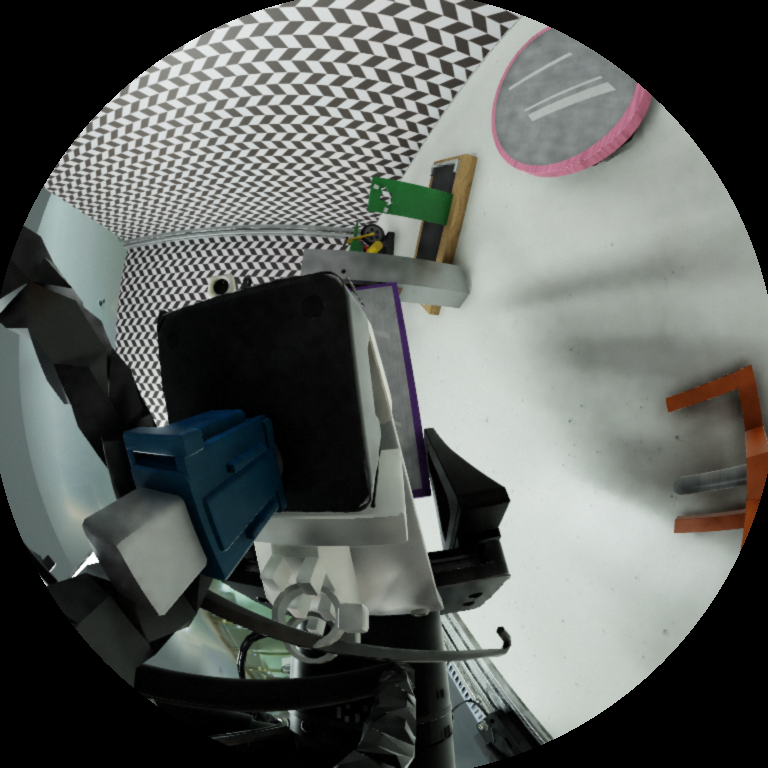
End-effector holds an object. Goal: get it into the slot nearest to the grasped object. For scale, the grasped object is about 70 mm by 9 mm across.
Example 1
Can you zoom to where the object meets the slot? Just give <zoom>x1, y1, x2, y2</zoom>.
<zoom>280, 200, 440, 360</zoom>
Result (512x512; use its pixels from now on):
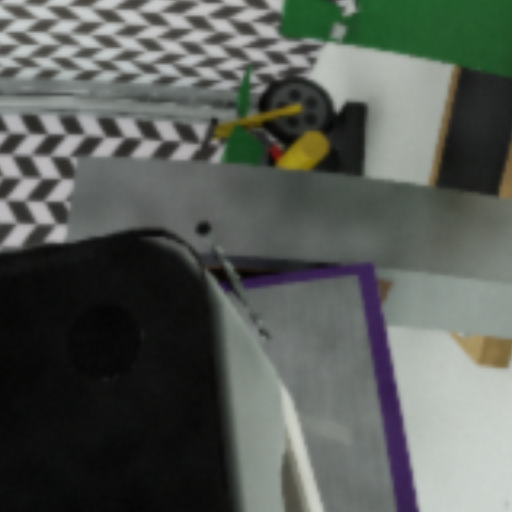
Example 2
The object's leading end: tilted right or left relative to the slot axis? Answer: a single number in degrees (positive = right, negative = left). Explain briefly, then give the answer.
Leading end at (253, 288)
10 mm back along its center line: (254, 312)
If it were straight, that would be at (254, 314)
The difference has a component of 0.2 px left
At about 3.57 px/mm, that's 0.2 / 3.57 = 0.1 mm
Its back end leans asin(0.1 / 10) = 1° that way, so its leading end points right
Final answer: 1
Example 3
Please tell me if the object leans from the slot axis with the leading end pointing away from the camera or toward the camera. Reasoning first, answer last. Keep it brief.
If it were straight, the object would be seen about 47° from end-on
It's seen about 41° from end-on
Its back end leans 47 - 41 = 6° toward the camera, so its leading end points away from the camera
Final answer: Away
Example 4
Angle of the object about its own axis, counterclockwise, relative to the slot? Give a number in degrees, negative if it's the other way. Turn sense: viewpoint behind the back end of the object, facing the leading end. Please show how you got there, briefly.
Across its leading end, its midline runs from (135, 307) to (374, 273)
Matched to the slot, that would run from (131, 280) to (370, 300)
So it's rolled about 18° counterclockwise
Final answer: 18
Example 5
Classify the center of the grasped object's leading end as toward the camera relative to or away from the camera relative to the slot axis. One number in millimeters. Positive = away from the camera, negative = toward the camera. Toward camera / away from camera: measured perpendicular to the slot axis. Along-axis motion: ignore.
-2.2
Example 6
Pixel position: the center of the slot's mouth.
(252, 283)
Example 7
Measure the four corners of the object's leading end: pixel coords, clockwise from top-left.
(131, 296), (373, 261), (375, 284), (138, 318)
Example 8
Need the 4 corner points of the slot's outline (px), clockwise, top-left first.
(130, 264), (375, 280), (366, 304), (128, 289)
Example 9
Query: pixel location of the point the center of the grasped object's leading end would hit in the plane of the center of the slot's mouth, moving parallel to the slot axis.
(252, 278)
